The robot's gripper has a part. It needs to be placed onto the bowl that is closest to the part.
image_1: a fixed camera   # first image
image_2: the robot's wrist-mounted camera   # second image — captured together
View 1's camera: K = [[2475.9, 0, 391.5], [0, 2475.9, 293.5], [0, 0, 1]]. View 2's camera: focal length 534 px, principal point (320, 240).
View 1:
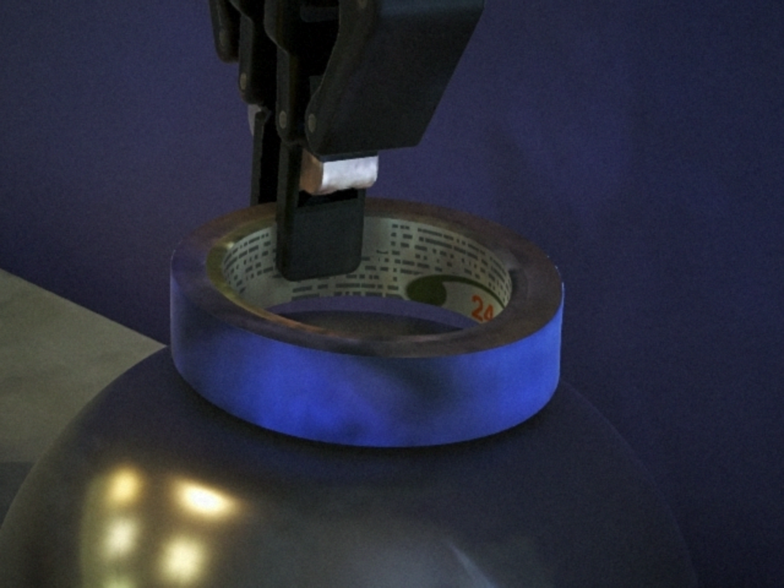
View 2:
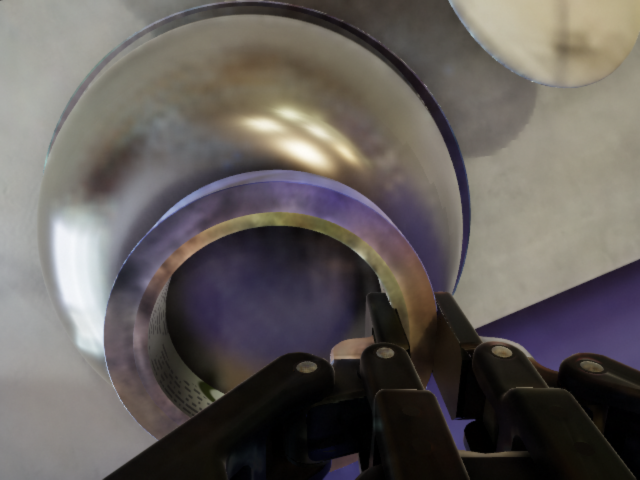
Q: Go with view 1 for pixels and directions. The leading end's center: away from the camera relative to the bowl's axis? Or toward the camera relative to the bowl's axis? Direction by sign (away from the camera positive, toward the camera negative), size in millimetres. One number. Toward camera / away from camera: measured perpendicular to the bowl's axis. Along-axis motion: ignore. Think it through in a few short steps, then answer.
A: View 1: leading end at (366, 356), bowl at (359, 385)
View 2: leading end at (275, 312), bowl at (239, 292)
Let g be the gap along the axis, d the offset away from view 1's camera, and s the offset to the right in view 1
s ≈ 1.5 mm
In view 1 it looks 7.3 mm out along the axis: 0.9 g + 0.44 d = 7.3
In view 2 it looks 13.2 mm across the axis (right is positive): 0.99 d - 0.11 s = 13.2
Solving: g = 1.5 mm, d = 13.5 mm
So: 13.5
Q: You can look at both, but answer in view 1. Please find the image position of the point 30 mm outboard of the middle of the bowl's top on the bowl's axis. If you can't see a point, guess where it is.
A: (365, 271)
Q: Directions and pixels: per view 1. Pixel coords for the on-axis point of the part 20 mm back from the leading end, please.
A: (371, 282)
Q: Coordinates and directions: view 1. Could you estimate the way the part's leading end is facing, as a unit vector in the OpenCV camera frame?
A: [-0.06, 0.91, 0.41]
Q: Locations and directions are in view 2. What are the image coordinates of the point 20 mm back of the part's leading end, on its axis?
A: (271, 340)
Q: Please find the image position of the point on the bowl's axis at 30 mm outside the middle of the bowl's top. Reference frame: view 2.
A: (226, 332)
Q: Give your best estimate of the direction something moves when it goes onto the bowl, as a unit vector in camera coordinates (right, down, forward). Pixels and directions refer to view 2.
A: [-0.03, -0.28, 0.96]
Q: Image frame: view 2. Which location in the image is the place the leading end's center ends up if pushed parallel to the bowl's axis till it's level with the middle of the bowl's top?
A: (275, 311)
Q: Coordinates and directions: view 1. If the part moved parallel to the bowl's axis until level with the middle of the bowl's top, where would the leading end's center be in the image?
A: (366, 361)
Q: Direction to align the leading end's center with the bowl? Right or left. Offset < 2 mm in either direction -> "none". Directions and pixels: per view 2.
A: Left
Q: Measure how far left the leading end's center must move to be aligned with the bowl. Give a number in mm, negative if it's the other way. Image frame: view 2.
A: 12.9
